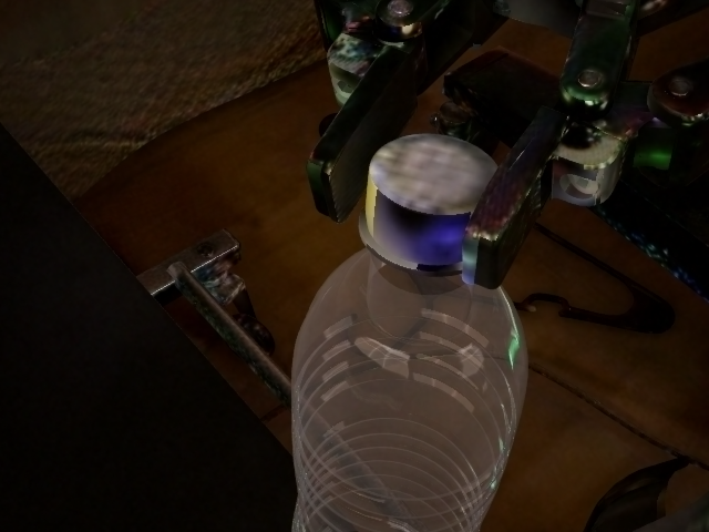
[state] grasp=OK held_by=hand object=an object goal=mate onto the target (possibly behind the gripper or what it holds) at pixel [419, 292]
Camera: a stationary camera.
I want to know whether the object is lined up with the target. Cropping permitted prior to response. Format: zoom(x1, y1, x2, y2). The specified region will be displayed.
zoom(270, 160, 550, 440)
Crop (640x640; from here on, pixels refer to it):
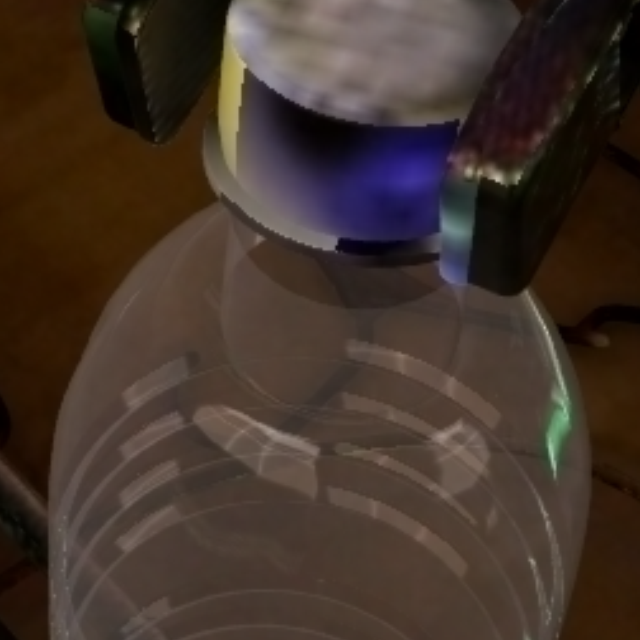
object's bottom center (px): [360, 165]
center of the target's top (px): [341, 302]
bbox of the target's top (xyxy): [167, 171, 513, 446]
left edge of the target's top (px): [167, 276]
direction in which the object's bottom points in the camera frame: [-0.08, 0.74, 0.67]
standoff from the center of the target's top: 18 mm
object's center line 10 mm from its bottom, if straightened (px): [370, 100]
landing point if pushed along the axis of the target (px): [344, 273]
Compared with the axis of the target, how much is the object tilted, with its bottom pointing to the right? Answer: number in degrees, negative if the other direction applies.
0
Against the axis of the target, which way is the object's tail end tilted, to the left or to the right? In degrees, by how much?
0°
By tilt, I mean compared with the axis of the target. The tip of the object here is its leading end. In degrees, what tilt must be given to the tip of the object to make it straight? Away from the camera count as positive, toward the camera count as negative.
+10°
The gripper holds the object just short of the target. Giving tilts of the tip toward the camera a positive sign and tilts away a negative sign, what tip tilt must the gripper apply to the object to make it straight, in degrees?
-10°
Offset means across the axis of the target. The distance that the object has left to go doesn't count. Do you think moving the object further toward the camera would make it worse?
No
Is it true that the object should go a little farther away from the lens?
No
